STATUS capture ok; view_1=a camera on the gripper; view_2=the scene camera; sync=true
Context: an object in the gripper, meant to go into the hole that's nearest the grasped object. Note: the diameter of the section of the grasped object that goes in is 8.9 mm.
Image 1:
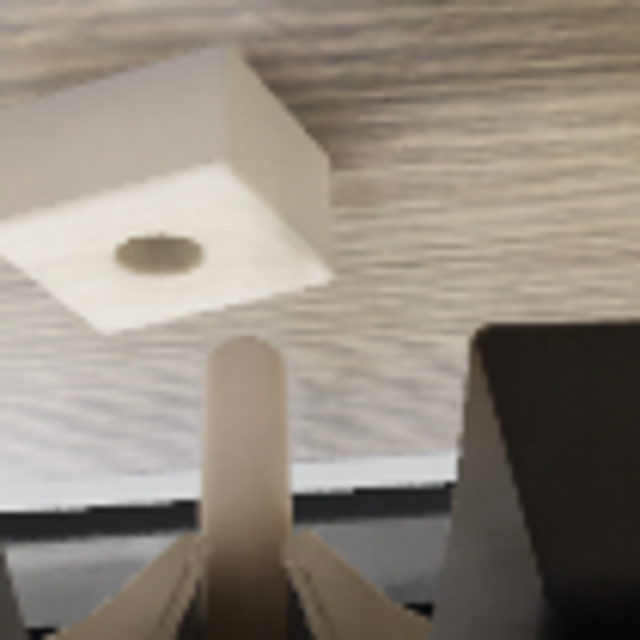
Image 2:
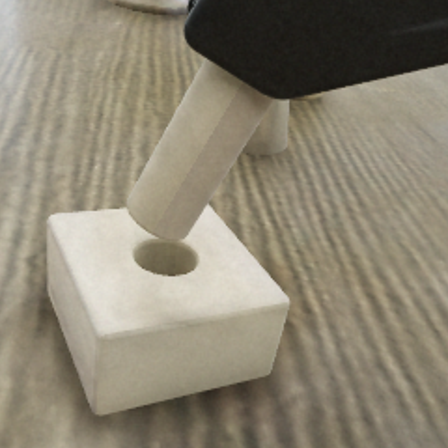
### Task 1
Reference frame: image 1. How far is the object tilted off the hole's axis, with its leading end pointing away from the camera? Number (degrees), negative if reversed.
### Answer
22
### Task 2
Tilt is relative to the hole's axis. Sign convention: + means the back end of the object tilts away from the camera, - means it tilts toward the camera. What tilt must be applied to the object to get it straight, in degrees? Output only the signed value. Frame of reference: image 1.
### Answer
+22
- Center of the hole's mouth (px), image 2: [166, 254]
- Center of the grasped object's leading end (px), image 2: [156, 220]
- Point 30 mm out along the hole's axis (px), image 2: [192, 52]
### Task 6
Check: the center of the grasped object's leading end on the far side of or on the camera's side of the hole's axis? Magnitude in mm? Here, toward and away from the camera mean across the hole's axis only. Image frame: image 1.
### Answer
Far side, 1.5 mm
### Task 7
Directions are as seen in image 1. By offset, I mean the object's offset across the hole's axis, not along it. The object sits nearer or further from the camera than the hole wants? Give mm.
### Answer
Further, 1.5 mm.
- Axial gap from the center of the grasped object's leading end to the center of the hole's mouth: 11.1 mm
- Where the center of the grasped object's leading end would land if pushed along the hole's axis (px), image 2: [148, 289]
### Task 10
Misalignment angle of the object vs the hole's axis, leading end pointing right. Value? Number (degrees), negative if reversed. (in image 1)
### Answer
1
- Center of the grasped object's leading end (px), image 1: [244, 366]
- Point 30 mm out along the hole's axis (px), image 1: [149, 562]
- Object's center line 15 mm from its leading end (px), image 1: [244, 489]
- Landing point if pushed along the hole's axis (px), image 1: [244, 264]
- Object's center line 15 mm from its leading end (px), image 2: [215, 122]
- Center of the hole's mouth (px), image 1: [159, 258]
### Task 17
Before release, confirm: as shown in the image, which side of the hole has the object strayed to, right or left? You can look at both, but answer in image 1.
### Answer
Right
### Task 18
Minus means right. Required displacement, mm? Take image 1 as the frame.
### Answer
9.3 mm
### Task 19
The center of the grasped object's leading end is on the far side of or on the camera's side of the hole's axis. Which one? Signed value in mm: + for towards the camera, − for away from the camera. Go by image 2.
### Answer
9.2
